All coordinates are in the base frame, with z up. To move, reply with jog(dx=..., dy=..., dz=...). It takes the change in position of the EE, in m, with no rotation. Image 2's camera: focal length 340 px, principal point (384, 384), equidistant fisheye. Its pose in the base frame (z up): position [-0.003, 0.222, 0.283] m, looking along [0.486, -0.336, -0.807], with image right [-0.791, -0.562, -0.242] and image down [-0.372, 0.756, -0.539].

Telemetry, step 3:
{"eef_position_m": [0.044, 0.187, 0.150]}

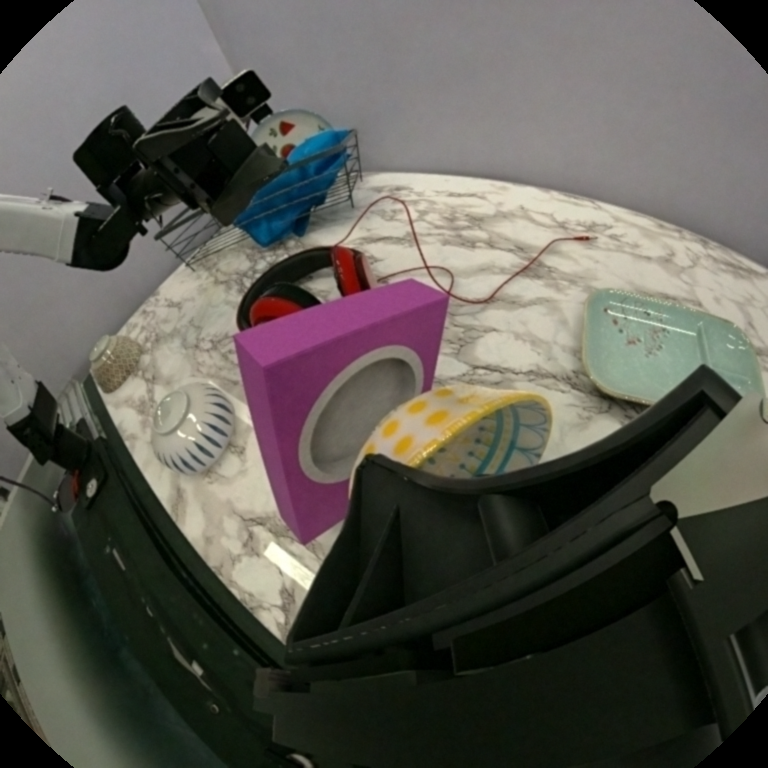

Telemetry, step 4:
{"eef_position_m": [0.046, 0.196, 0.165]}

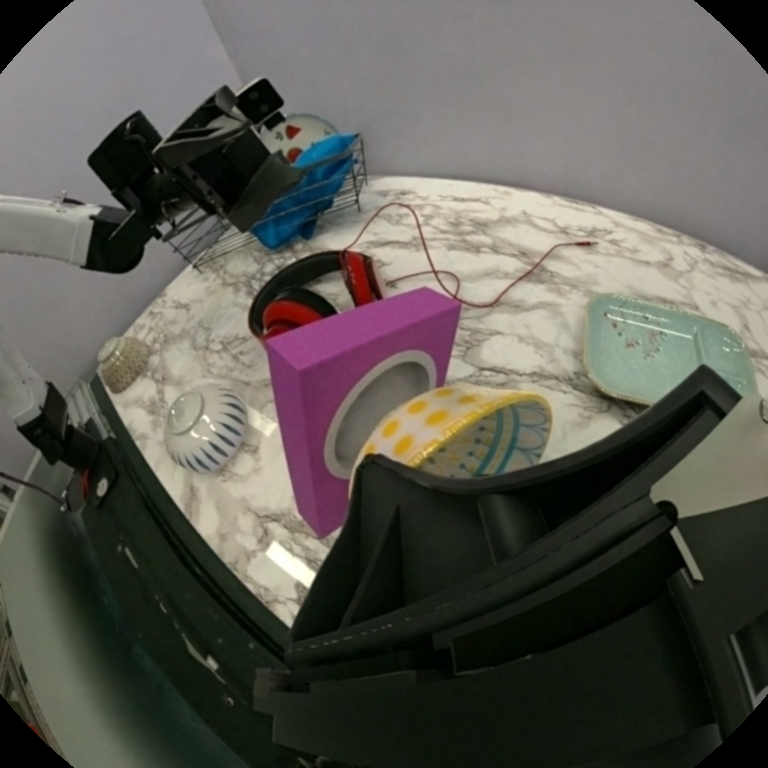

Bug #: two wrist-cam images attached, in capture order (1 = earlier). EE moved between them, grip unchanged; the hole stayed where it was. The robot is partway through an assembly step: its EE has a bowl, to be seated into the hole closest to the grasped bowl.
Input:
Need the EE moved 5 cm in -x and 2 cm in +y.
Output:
jog(dx=-0.050, dy=0.020, dz=0.000)

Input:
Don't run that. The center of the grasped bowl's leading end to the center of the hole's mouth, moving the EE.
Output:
jog(dx=0.017, dy=-0.003, dz=0.000)
